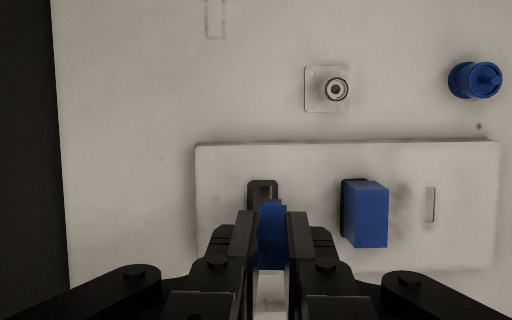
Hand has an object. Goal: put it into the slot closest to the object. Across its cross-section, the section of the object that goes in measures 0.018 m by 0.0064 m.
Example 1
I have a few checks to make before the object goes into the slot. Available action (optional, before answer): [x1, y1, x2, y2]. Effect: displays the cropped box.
[230, 150, 340, 260]
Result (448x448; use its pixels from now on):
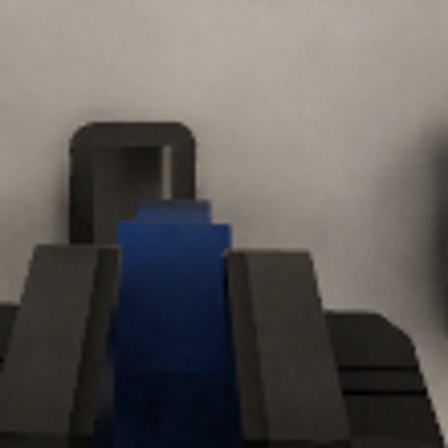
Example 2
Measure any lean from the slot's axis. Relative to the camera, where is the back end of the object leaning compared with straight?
Away from the camera
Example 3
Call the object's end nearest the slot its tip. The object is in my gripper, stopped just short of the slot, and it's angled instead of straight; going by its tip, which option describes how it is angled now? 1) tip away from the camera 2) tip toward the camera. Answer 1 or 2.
2
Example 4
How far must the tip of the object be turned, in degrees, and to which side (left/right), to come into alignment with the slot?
7 degrees, left
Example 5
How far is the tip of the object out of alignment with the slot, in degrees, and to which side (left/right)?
7 degrees, right
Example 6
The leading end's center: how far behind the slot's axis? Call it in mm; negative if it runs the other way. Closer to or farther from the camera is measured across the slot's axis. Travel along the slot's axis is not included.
2.6
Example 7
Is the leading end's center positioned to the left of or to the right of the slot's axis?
right
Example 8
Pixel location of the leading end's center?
[171, 296]
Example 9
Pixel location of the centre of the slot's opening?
[133, 247]
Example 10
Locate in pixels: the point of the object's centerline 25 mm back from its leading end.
[169, 420]
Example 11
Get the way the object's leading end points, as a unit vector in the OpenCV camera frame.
[0.04, -0.25, 0.97]
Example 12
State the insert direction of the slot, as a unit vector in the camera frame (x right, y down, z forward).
[-0.07, -0.15, 0.99]
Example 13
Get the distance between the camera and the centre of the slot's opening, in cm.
18.4 cm
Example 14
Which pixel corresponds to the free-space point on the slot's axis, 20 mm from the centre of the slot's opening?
[152, 309]
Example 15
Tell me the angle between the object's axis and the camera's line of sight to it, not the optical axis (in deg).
22°
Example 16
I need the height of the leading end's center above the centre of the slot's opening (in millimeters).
9.6 mm
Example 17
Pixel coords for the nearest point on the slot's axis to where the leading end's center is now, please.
[142, 275]
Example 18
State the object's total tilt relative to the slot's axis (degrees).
8°
